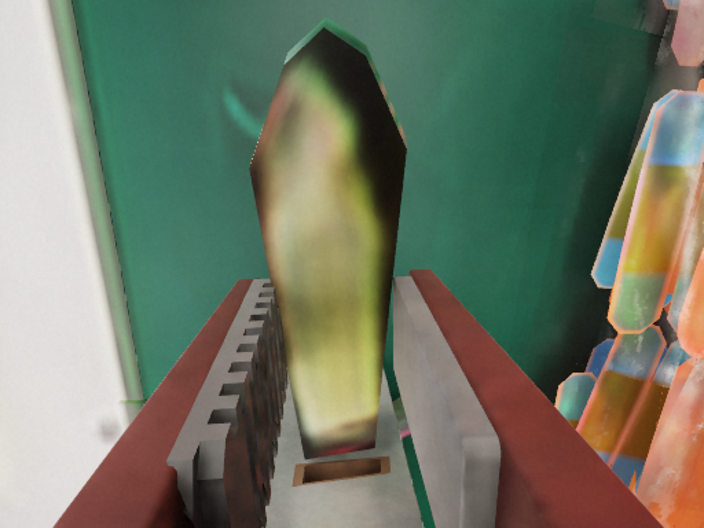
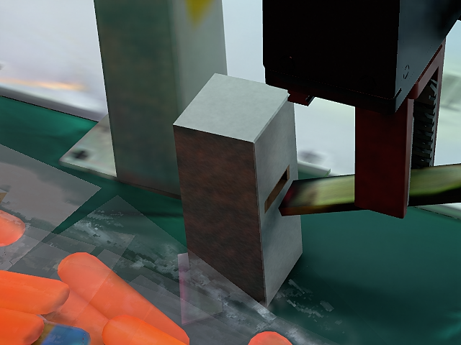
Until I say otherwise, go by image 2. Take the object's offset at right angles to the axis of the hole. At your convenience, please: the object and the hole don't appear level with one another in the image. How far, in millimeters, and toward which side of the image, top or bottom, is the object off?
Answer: Toward the bottom, 2.8 mm
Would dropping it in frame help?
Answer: No
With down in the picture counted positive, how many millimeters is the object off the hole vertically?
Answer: 2.8 mm
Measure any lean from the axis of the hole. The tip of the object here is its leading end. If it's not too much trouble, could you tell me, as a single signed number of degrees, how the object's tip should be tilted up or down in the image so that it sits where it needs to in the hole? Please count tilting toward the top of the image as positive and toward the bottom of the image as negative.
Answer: +16°
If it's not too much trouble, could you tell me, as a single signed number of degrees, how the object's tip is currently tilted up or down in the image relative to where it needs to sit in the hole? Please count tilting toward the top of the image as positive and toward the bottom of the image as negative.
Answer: -16°
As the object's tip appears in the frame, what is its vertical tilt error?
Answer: Tip tilted down
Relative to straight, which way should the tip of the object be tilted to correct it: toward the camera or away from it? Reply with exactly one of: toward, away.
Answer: toward
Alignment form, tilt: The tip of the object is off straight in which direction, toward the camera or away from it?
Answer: The tip is off straight by 14° away from the camera.
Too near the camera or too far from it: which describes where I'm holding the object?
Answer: Too far from it.
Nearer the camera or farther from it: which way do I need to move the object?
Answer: Nearer the camera.
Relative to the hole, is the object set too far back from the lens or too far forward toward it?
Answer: Too far back from the lens, 2.7 mm.
